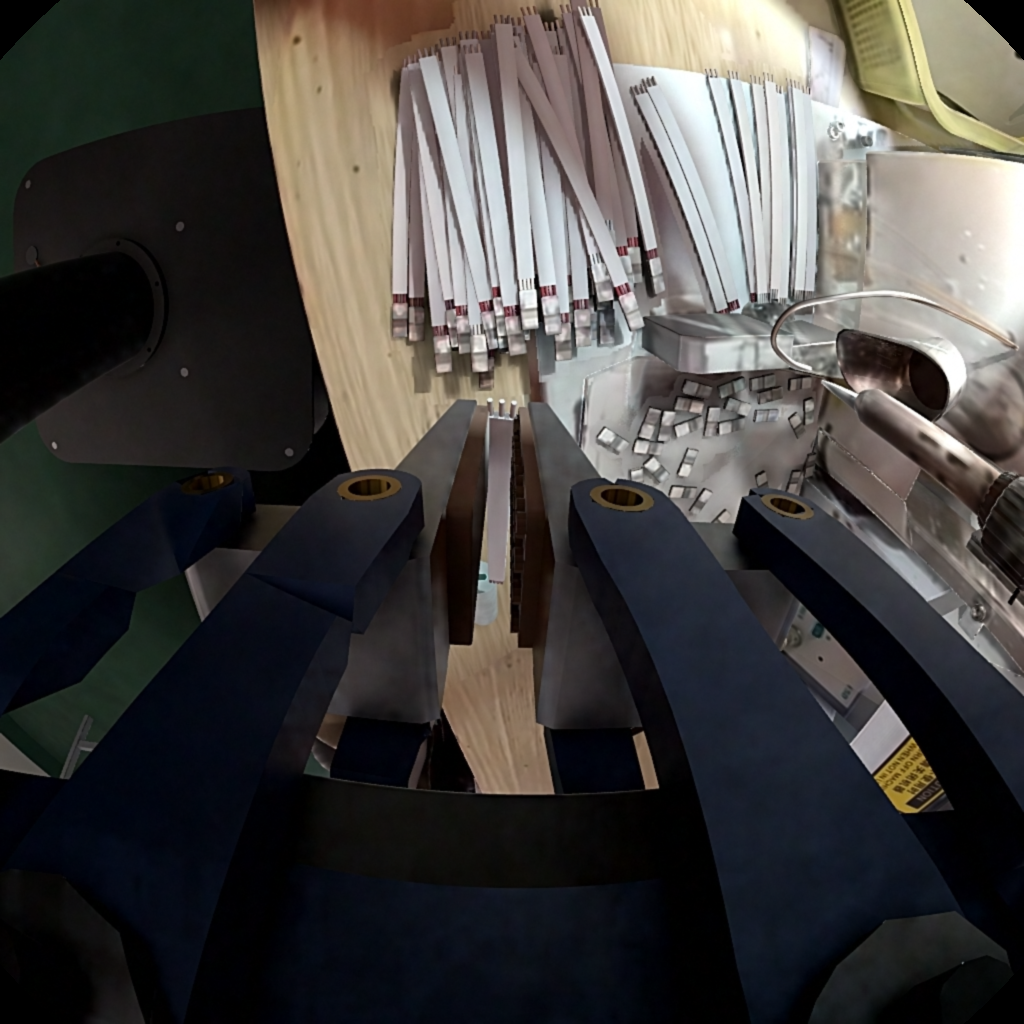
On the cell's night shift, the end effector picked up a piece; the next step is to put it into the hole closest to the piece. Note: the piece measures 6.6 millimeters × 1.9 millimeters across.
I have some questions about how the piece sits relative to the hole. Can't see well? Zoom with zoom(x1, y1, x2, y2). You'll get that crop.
zoom(450, 530, 550, 630)
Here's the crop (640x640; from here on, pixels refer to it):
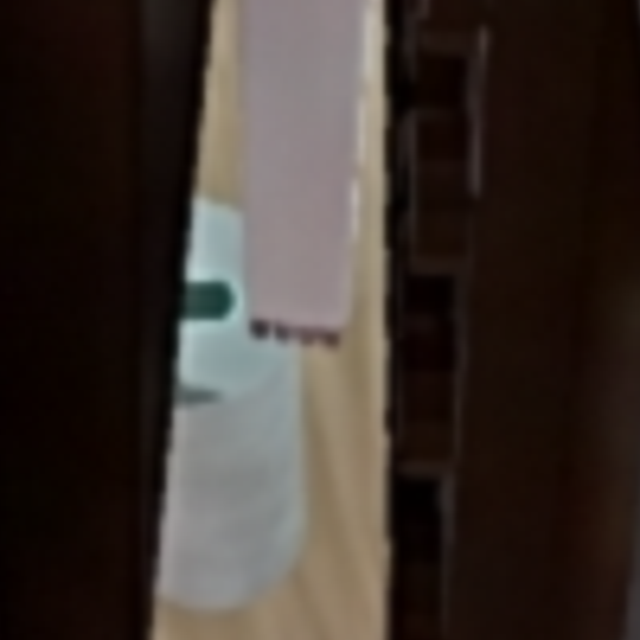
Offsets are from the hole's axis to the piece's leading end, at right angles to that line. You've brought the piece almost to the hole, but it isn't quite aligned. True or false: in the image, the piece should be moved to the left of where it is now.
True
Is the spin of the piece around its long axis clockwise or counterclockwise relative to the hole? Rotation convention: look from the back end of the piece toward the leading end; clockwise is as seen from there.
clockwise
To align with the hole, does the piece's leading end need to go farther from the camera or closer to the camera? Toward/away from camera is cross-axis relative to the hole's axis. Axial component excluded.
farther
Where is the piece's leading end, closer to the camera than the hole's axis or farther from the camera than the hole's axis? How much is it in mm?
closer, 10.1 mm
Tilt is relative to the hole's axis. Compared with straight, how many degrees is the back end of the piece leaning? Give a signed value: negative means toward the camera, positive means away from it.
-2°
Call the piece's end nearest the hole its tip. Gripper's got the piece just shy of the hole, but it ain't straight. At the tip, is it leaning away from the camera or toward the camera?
Away
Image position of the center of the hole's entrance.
(181, 301)
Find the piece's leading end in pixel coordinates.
(295, 335)
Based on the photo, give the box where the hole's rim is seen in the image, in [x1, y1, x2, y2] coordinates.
[126, 280, 235, 322]
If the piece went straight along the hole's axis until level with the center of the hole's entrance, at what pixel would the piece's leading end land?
(299, 426)
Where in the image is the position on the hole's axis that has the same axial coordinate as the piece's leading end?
(167, 201)
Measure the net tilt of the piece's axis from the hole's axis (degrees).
3°
